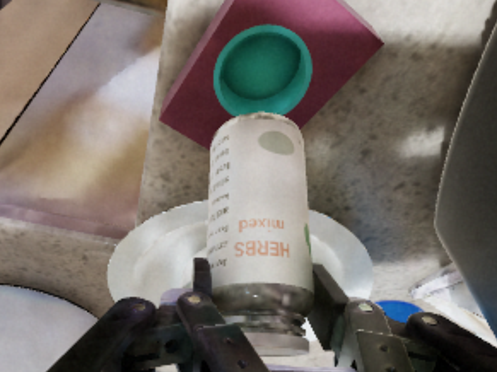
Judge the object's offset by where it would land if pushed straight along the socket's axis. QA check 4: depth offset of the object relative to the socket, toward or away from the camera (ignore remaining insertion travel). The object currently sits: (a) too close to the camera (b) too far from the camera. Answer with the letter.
b
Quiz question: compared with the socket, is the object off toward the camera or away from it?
Away from it
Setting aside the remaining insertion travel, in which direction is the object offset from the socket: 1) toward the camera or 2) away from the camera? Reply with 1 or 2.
2
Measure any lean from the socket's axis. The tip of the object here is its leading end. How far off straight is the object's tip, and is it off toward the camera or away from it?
20°, toward the camera
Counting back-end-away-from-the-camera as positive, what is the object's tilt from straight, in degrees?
20 degrees
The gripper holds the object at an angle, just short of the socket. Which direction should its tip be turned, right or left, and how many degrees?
Left, 4 degrees
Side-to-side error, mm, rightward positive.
-6.4 mm
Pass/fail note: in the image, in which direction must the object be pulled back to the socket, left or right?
Right
